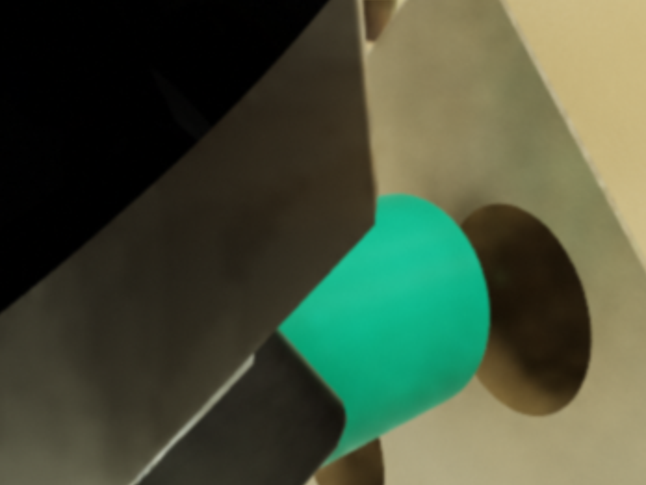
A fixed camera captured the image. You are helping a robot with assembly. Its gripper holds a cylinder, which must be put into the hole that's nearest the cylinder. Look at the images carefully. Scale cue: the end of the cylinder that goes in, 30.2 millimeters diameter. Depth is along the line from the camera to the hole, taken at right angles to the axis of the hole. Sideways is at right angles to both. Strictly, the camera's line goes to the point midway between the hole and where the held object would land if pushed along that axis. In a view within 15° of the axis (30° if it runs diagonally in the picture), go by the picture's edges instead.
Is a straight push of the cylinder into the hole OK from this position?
Not yet. Tilt the cylinder's back end 11° farther from the camera, pivoting on its leading end. Shift the cylinder 6.4 mm down in the image and 4.3 mm closer to the camera. Then slide it straight in.
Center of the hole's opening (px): (512, 308)
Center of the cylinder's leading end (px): (408, 297)
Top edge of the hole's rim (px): (480, 206)
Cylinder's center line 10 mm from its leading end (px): (353, 318)
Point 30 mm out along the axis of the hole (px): (326, 380)
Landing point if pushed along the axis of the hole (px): (482, 273)
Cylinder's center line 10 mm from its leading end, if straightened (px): (344, 318)
